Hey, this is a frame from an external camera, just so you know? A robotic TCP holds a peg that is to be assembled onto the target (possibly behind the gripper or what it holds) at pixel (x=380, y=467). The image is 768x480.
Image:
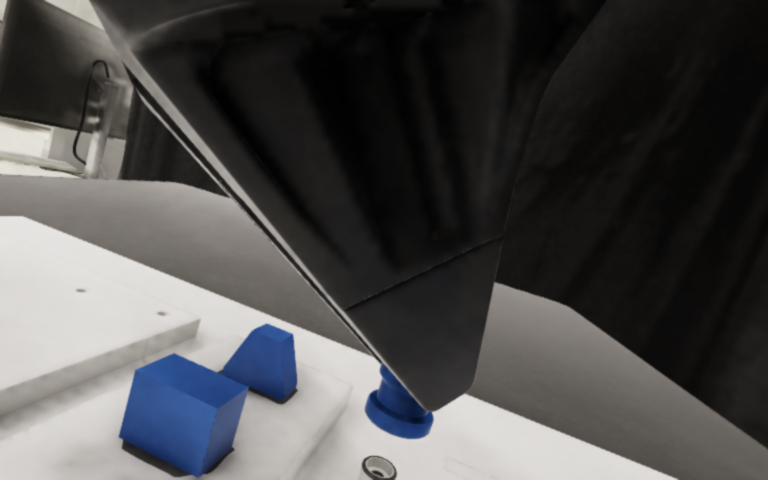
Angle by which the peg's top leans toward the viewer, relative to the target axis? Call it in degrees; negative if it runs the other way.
-3

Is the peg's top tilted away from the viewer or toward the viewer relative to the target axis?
Away

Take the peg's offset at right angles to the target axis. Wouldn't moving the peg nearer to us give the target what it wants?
No

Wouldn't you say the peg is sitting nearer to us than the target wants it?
Yes
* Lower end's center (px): [396, 419]
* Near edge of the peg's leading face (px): [391, 435]
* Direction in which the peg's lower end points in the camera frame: [-0.30, 0.95, 0.06]

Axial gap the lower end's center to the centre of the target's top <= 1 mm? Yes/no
No
